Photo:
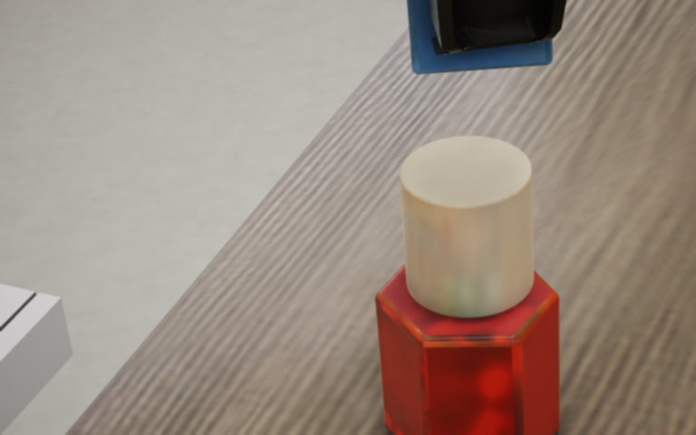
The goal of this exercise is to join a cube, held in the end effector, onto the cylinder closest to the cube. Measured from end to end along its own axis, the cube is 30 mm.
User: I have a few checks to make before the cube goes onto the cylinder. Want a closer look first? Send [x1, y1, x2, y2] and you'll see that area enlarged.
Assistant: [360, 0, 650, 290]
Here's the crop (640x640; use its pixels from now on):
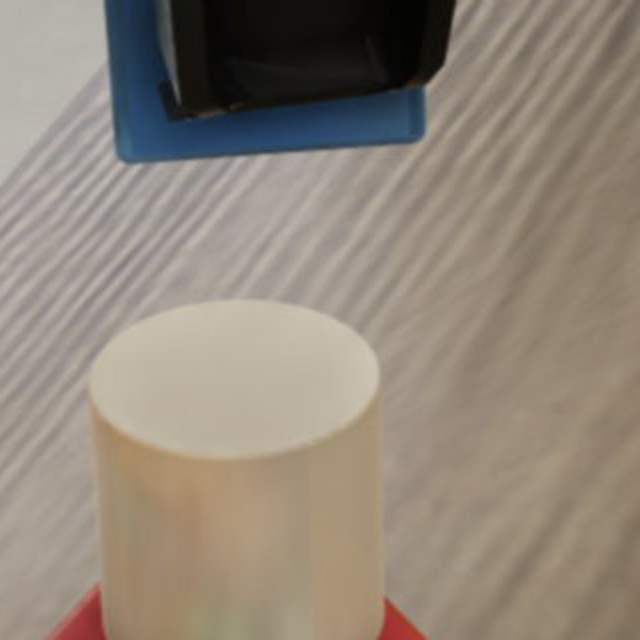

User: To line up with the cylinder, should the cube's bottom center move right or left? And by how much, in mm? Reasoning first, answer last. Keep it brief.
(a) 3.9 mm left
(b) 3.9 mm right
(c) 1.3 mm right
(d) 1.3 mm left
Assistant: Bottom at x=263, y=81, cylinder at x=233, y=373
Gap along the axis ≈ 30.5 mm
Pushed straight on, it lands at x=272, y=355
Its miss has a component of 40.2 px right
Scale that way ≈ 10.19 px/mm
Offset = 40.2 / 10.19 = 3.9 mm
Final answer: a

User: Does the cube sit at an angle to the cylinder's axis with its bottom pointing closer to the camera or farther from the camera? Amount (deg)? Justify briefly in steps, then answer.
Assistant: If it were straight, the cube would be seen about 62° from end-on
It's seen about 61° from end-on
Its upper end leans 62 - 61 = 1° closer to the camera, so its bottom points farther from the camera
Final answer: 1 degree farther

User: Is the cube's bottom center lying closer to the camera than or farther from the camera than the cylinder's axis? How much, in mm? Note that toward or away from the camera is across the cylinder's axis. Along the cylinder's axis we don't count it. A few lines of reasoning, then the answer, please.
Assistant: Bottom at x=263, y=81, cylinder at x=233, y=373
Gap along the axis ≈ 30.5 mm
Pushed straight on, it lands at x=272, y=355
Its miss has a component of 15.7 px farther from the camera
Scale that way ≈ 5.42 px/mm
Offset = 15.7 / 5.42 = 2.9 mm
Final answer: 2.9 mm farther
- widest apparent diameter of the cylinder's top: 293 px
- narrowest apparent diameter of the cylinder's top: 156 px
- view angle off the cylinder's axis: 58 degrees
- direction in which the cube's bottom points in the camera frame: [0.09, 0.82, 0.56]
